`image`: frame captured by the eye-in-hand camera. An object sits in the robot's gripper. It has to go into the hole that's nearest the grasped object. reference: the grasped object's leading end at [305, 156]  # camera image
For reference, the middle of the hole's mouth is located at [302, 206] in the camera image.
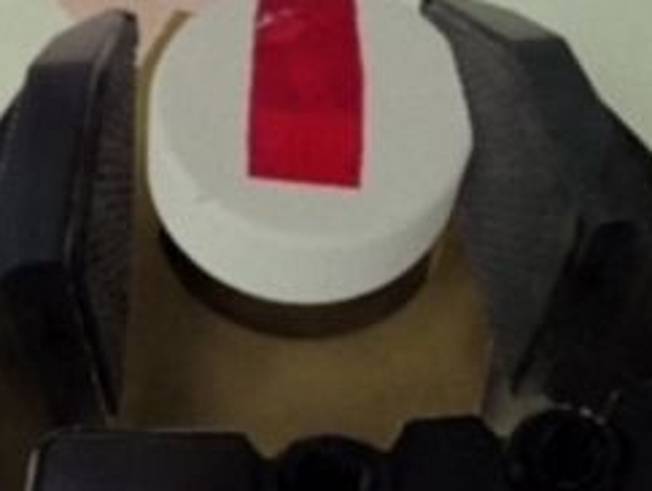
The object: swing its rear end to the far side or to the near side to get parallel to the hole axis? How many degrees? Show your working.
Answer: Leading end at [305, 156]
10 mm back along its center line: [312, 113]
If it were straight, that would be at [312, 104]
The difference has a component of 8.4 px to the near side
At about 6.3 px/mm, that's 8.4 / 6.3 = 1.3 mm
Its rear end leans asin(1.3 / 10) = 7° that way, so its leading end points to the far side
So: 7 deg to the far side
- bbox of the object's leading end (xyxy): [149, 35, 456, 303]
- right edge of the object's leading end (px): [457, 177]
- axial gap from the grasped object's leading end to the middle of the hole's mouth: 12.4 mm
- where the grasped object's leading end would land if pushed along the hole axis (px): [296, 209]
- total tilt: 8 deg
